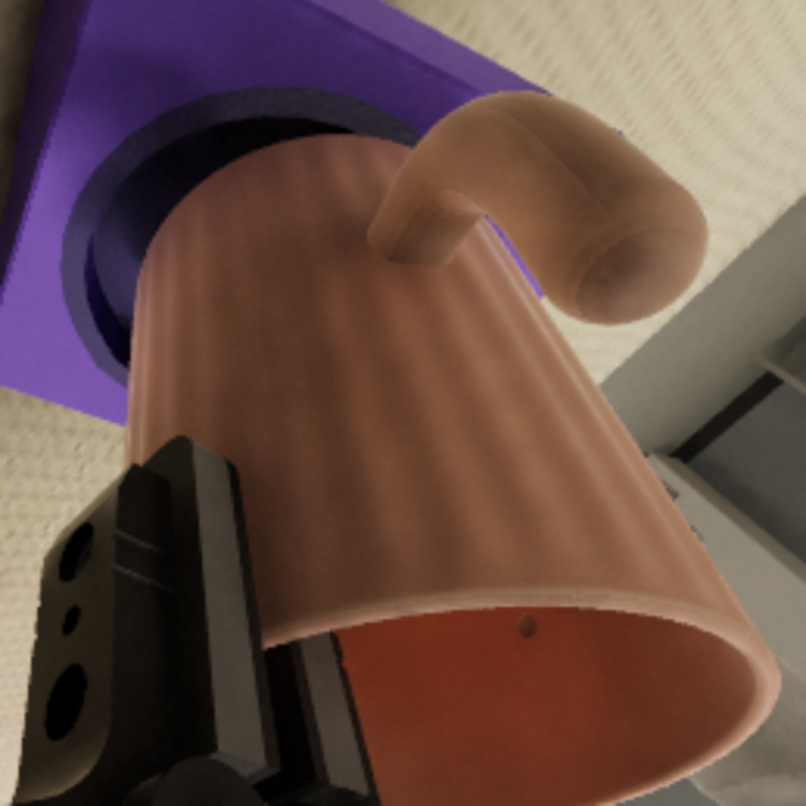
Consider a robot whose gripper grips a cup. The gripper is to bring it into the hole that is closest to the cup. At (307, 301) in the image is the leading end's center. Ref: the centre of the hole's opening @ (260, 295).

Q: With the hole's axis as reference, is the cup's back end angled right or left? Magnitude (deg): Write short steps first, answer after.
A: Leading end at (307, 301)
50 mm back along its center line: (349, 477)
If it were straight, that would be at (324, 482)
The difference has a component of 25.4 px right
At about 5.98 px/mm, that's 25.4 / 5.98 = 4.2 mm
Its back end leans asin(4.2 / 50) = 5° that way, so its leading end points left
Answer: Right, 5°
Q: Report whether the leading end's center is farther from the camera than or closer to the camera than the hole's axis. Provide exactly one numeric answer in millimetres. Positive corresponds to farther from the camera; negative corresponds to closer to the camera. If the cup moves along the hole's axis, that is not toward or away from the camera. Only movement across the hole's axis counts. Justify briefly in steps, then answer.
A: Leading end at (307, 301), hole at (260, 295)
Gap along the axis ≈ 5.7 mm
Pushed straight in, it lands at (306, 285)
Its miss has a component of 5.3 px closer to the camera
Scale that way ≈ 3.64 px/mm
Offset = 5.3 / 3.64 = 1.5 mm
Answer: -1.5
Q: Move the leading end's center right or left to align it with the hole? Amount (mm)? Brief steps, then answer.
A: Leading end at (307, 301), hole at (260, 295)
Gap along the axis ≈ 5.7 mm
Pushed straight in, it lands at (306, 285)
Its miss has a component of 46.0 px right
Scale that way ≈ 4.52 px/mm
Offset = 46.0 / 4.52 = 10.2 mm
Answer: Left, 10.2 mm
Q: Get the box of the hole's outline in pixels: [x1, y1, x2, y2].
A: [86, 116, 448, 415]
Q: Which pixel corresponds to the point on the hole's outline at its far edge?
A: (271, 417)
